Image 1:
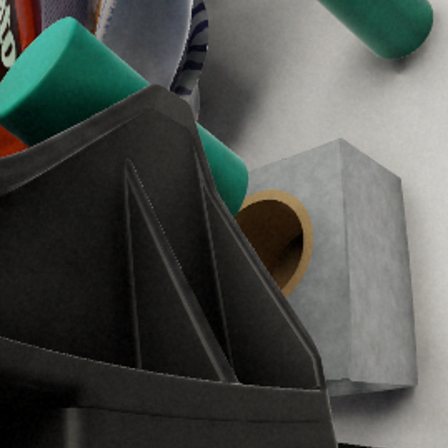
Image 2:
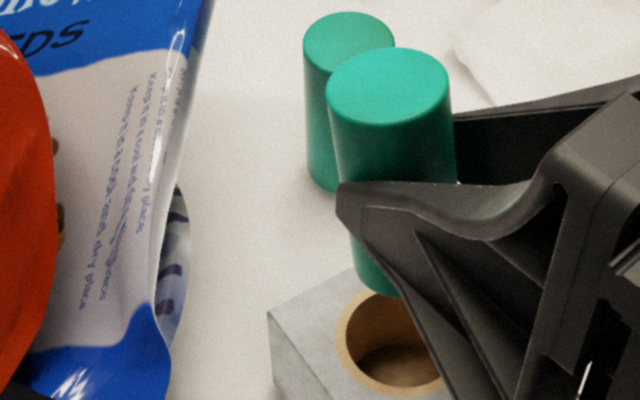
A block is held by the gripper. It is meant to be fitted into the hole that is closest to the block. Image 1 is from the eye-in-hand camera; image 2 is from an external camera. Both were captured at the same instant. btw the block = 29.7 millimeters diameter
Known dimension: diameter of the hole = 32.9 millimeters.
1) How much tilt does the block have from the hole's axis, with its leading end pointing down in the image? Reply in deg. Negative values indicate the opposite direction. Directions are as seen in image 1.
8

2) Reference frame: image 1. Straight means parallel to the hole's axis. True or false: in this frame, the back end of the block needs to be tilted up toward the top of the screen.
False

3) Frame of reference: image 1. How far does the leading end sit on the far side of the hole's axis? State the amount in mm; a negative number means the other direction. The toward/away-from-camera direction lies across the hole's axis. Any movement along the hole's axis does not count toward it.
-0.9

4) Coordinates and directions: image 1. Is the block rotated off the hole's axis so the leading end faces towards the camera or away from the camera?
Towards
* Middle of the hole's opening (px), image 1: (256, 251)
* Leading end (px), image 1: (206, 201)
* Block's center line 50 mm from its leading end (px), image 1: (60, 92)
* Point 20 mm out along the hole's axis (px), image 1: (210, 232)
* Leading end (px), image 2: (408, 259)
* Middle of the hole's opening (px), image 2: (403, 336)
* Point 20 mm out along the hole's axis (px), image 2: (406, 296)
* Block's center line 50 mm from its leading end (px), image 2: (389, 115)
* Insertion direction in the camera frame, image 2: [0.01, 0.63, 0.78]
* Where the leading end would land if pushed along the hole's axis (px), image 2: (404, 315)
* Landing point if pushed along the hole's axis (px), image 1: (268, 230)
